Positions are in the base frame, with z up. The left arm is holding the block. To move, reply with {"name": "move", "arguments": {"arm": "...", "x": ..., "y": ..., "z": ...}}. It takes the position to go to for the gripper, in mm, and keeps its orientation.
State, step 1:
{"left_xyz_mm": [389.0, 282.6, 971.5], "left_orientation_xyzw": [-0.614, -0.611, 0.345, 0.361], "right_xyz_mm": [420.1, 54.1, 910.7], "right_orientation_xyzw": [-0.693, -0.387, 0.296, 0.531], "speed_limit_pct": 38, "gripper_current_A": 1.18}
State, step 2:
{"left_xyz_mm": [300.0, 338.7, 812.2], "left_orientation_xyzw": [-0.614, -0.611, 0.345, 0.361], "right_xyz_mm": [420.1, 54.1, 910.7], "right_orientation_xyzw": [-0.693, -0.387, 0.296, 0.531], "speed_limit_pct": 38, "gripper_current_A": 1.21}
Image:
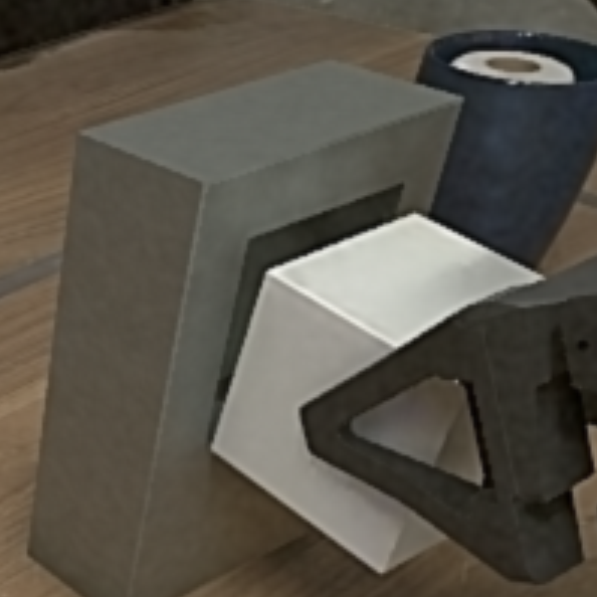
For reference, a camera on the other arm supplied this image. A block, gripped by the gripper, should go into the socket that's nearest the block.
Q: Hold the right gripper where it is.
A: {"name": "move", "arguments": {"arm": "right", "x": 420.1, "y": 54.1, "z": 910.7}}

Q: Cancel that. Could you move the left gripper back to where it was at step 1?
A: {"name": "move", "arguments": {"arm": "left", "x": 389.0, "y": 282.6, "z": 971.5}}
